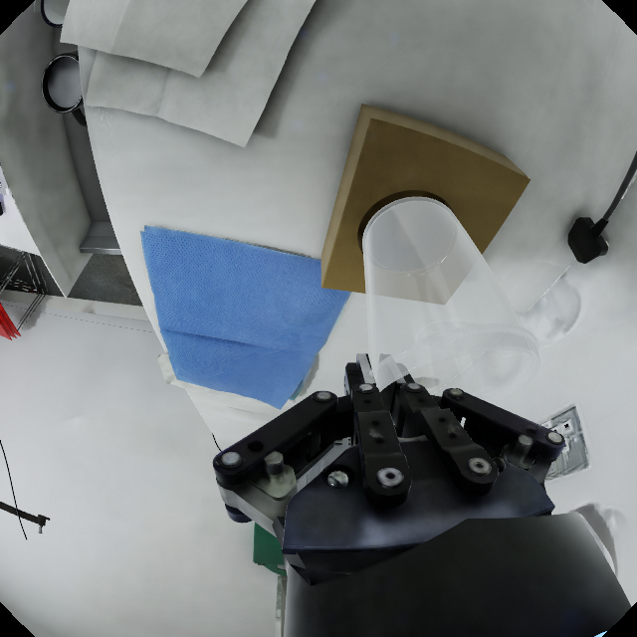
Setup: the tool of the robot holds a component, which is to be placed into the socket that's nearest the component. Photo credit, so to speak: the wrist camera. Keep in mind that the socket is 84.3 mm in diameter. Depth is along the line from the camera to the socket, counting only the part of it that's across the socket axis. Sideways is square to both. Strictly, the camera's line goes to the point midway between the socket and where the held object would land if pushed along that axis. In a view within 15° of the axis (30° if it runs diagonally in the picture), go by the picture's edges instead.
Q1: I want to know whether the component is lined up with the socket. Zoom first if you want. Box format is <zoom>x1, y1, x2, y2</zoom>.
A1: <zoom>180, 90, 550, 460</zoom>
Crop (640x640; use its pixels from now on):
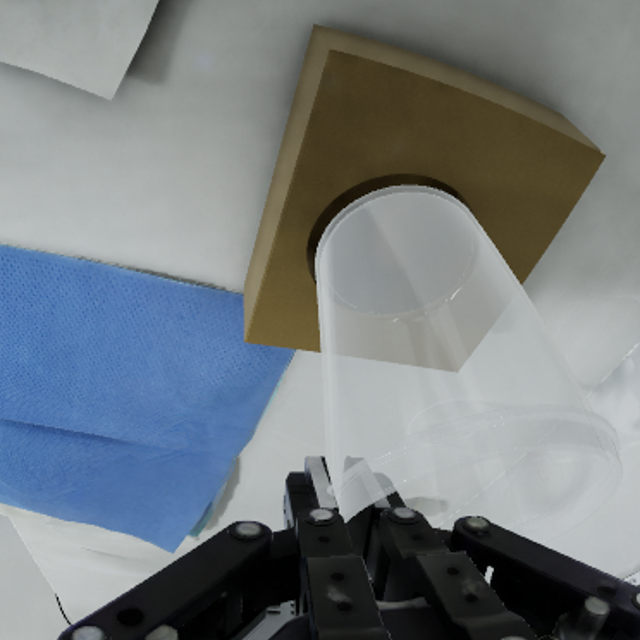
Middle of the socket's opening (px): (395, 251)
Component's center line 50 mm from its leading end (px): (427, 336)
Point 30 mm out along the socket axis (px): (409, 294)
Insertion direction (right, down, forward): [0.00, -0.81, 0.59]
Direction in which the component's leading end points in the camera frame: [0.00, -0.80, 0.60]
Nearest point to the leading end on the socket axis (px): (398, 260)
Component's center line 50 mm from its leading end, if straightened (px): (426, 337)
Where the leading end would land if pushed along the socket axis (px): (396, 249)
